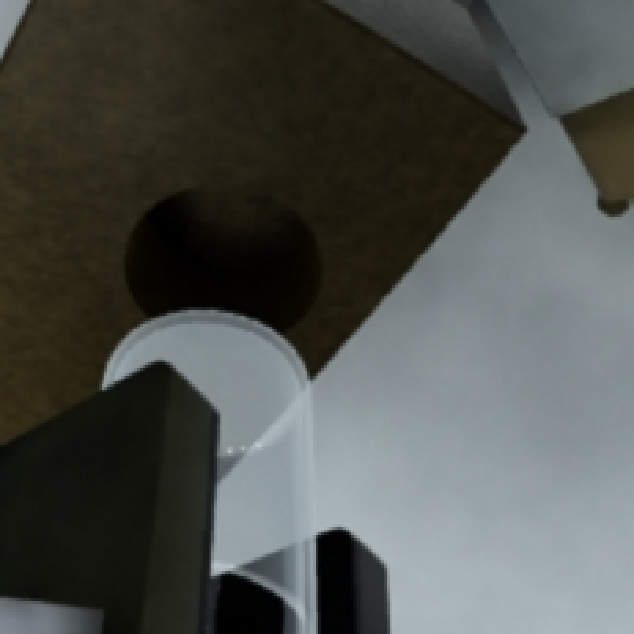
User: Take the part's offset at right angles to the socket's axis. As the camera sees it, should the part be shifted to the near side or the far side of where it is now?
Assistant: the far side
